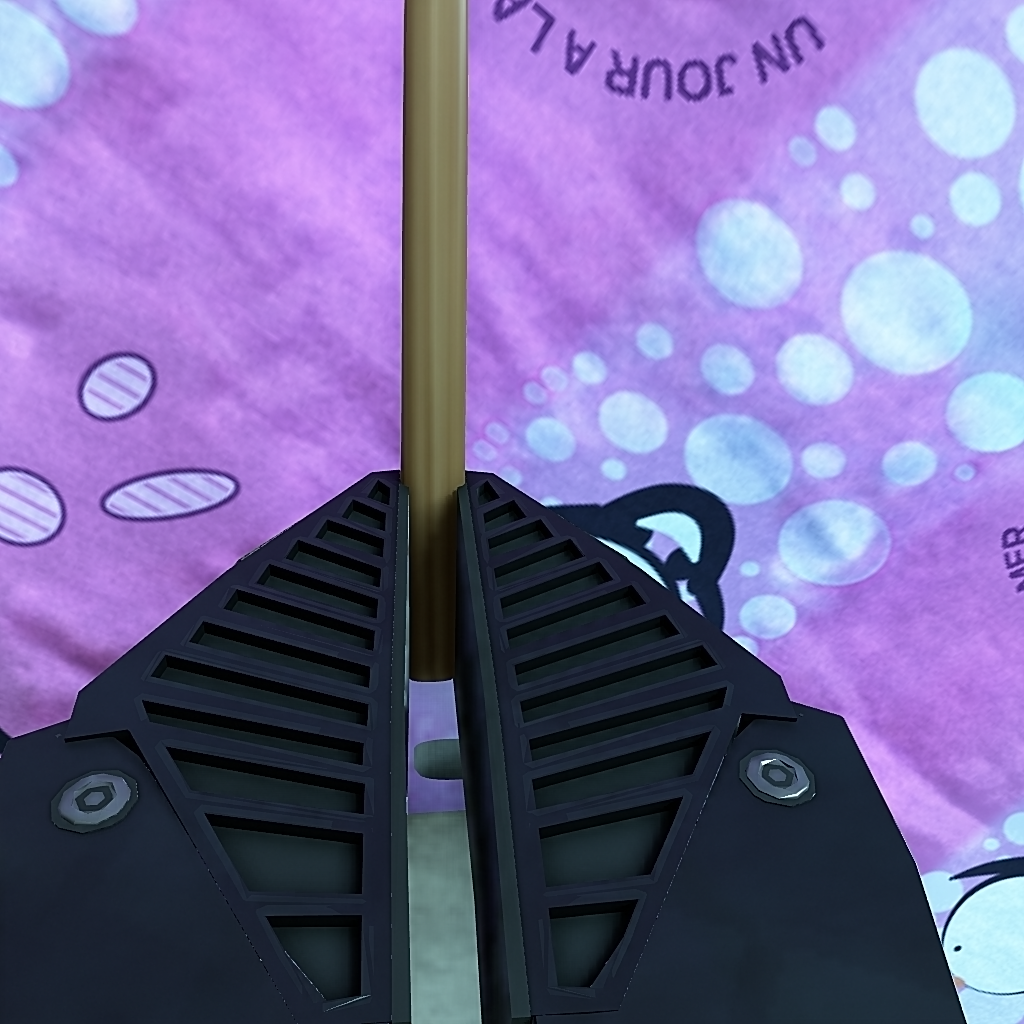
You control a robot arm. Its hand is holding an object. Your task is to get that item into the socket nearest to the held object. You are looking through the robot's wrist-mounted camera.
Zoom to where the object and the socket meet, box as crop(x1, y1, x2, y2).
crop(200, 490, 590, 880)
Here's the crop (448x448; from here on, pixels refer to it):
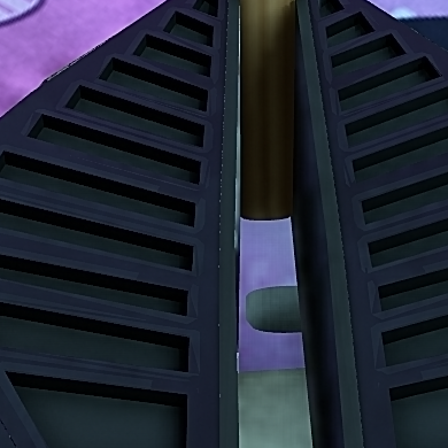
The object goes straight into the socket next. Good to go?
Not yet. Swing the object's tail end 4° toward the viewer, pivoting on its leading end. Move the object 2.9 mm to the right. Then push it straight in.
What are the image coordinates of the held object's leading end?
(265, 213)
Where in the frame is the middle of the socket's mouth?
(291, 308)
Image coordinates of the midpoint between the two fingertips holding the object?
(266, 96)
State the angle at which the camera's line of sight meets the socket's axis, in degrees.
50°
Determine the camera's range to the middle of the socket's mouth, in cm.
12.6 cm
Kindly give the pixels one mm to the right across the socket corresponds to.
8.9
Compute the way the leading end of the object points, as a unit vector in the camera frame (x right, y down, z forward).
[-0.04, 0.93, 0.36]
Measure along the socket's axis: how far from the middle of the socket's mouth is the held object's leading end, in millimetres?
12.6 mm
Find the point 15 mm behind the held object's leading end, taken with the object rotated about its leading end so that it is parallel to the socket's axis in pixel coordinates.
(266, 90)
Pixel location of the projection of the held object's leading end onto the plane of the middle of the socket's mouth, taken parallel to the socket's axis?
(265, 306)
